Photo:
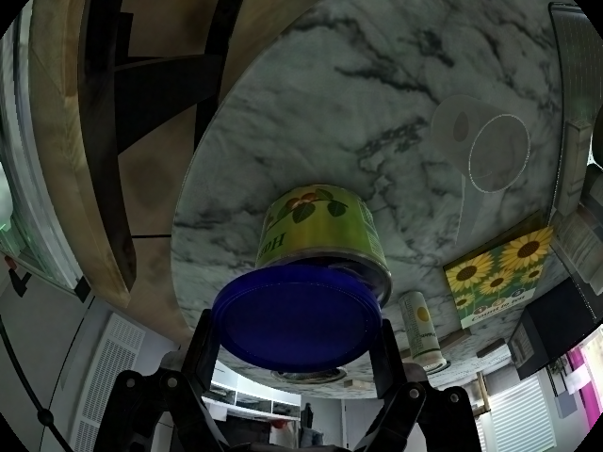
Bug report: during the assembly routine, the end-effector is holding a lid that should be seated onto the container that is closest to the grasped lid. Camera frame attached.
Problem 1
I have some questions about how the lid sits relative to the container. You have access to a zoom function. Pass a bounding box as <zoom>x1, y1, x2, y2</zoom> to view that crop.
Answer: <zoom>70, 80, 440, 450</zoom>
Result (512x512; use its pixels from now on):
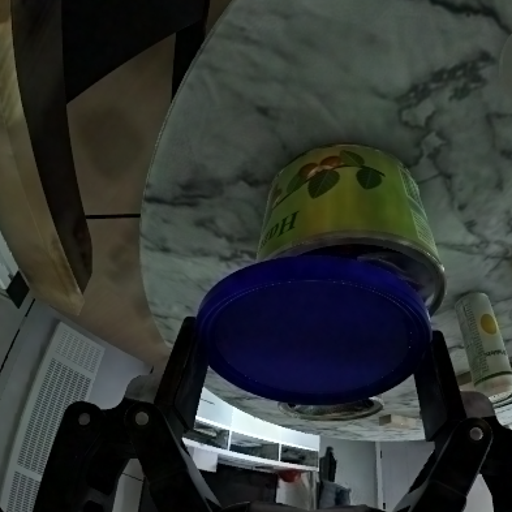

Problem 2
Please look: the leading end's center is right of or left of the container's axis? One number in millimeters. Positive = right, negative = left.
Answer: -14.5

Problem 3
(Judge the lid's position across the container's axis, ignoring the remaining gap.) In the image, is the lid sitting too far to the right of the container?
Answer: No

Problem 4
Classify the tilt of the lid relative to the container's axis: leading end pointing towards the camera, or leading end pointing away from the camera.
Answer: away

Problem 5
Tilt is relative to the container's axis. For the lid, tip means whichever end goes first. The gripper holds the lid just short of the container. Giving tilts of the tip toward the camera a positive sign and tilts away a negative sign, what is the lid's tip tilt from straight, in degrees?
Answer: -7.9°

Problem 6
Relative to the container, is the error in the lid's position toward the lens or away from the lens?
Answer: Toward the lens

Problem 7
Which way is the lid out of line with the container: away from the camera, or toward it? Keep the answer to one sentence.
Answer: It is out of line toward the camera.
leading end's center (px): (312, 342)
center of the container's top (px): (349, 305)
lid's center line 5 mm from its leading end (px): (312, 353)
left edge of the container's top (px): (249, 304)
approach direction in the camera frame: [0.01, -0.64, 0.77]
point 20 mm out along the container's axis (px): (351, 347)
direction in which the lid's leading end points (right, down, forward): [0.01, -0.52, 0.85]
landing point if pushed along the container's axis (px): (313, 297)
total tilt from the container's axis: 7.9°
